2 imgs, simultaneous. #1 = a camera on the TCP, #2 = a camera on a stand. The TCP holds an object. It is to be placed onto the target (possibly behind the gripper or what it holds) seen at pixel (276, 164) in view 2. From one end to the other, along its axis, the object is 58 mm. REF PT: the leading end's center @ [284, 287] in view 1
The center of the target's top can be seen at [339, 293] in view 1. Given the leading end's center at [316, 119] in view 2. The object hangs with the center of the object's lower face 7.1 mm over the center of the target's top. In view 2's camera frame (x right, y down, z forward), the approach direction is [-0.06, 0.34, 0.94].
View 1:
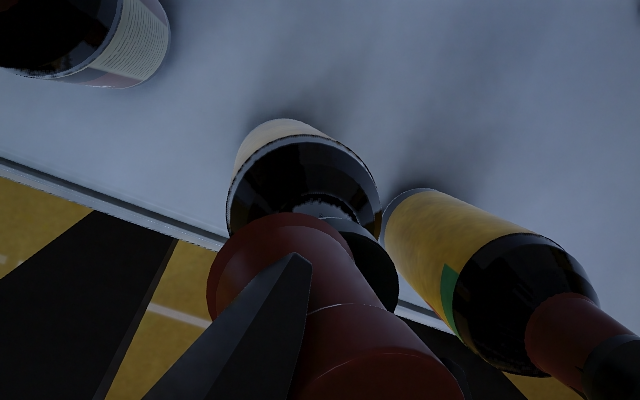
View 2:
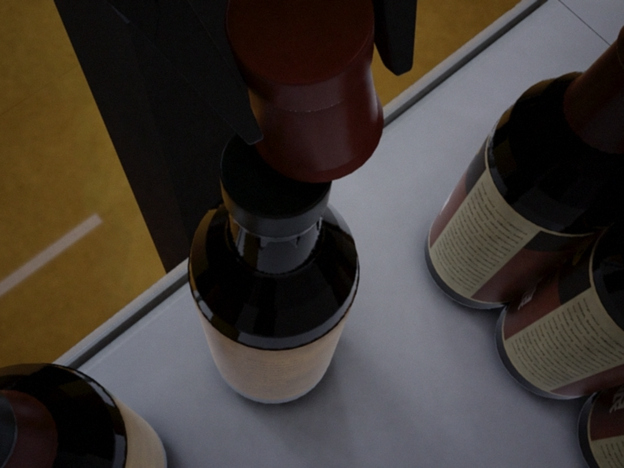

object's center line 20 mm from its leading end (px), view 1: [306, 325]
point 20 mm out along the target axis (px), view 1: [355, 325]
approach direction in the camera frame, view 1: [-0.14, -0.19, 0.97]
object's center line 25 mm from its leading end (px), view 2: [310, 82]
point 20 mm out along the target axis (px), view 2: [277, 132]
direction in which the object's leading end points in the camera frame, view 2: [0.07, 0.23, 0.97]
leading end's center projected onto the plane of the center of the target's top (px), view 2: [314, 131]
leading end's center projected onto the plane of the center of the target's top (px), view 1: [282, 278]
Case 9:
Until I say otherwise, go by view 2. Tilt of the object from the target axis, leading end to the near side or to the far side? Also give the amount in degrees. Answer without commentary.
7° to the far side
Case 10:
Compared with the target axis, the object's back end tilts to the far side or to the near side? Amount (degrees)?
7° to the near side
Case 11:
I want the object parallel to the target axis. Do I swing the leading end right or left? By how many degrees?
7° left
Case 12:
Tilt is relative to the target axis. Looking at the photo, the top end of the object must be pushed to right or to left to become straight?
right
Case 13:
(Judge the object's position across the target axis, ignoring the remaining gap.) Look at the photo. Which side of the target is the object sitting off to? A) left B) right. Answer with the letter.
B
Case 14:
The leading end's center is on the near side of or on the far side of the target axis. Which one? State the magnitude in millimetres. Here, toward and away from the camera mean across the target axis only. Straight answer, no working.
12 mm to the far side
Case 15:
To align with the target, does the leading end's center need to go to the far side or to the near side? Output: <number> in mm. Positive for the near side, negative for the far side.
12
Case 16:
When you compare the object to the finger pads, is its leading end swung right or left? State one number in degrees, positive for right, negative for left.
0
